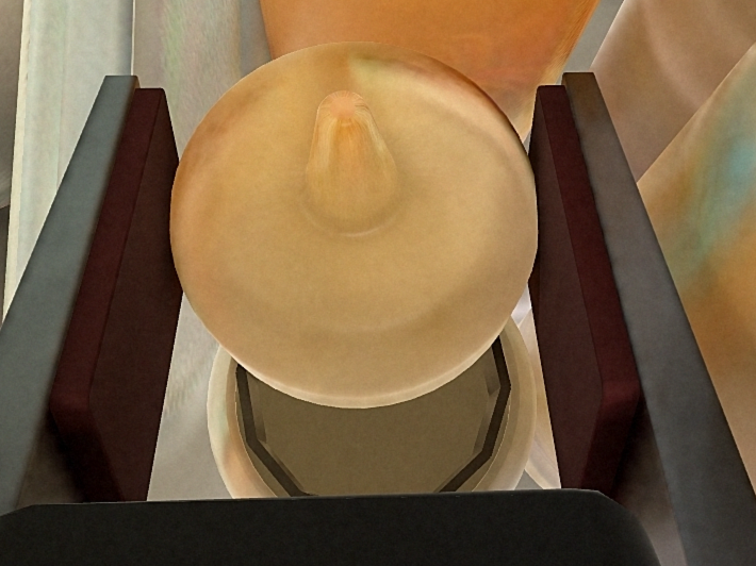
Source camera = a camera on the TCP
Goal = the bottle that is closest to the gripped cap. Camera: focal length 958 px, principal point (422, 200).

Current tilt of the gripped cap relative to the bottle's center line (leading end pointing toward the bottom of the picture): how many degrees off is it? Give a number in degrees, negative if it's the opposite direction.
1
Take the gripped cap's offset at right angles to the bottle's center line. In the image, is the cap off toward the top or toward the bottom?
Top
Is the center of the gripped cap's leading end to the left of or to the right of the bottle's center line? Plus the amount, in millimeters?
2 mm left
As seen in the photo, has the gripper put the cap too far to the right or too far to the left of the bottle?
It has put it too far to the left.
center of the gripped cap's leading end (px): (359, 238)
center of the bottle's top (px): (373, 378)
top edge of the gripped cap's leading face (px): (362, 84)
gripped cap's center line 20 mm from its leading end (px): (352, 187)
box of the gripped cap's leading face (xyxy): [190, 84, 527, 409]
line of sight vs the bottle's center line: 7°
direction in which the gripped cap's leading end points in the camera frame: [-0.03, 0.31, 0.95]
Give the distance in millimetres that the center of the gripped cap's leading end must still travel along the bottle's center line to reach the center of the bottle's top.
Can't tell exactly when looking along the axis: about 8 to 22 mm. A side view would settle it.
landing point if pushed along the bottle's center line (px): (360, 260)
